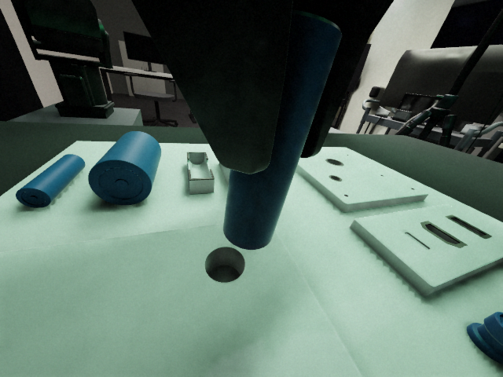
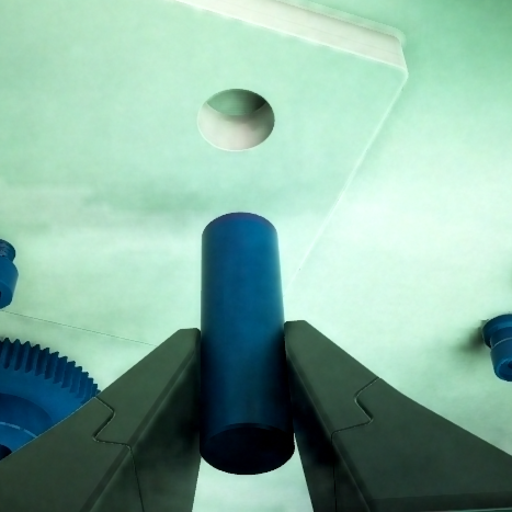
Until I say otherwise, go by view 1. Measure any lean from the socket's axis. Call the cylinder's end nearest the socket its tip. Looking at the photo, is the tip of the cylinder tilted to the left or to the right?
To the left.
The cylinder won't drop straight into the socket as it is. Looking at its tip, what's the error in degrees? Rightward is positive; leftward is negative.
-2.3°
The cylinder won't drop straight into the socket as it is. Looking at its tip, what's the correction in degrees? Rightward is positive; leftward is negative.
+2.3°
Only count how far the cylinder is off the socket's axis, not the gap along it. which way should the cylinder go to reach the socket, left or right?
left
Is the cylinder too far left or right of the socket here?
right
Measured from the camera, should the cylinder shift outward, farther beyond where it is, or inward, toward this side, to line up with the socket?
Outward
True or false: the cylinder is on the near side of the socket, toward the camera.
True
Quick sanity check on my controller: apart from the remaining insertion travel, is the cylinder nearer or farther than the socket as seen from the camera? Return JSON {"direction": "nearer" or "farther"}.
{"direction": "nearer"}
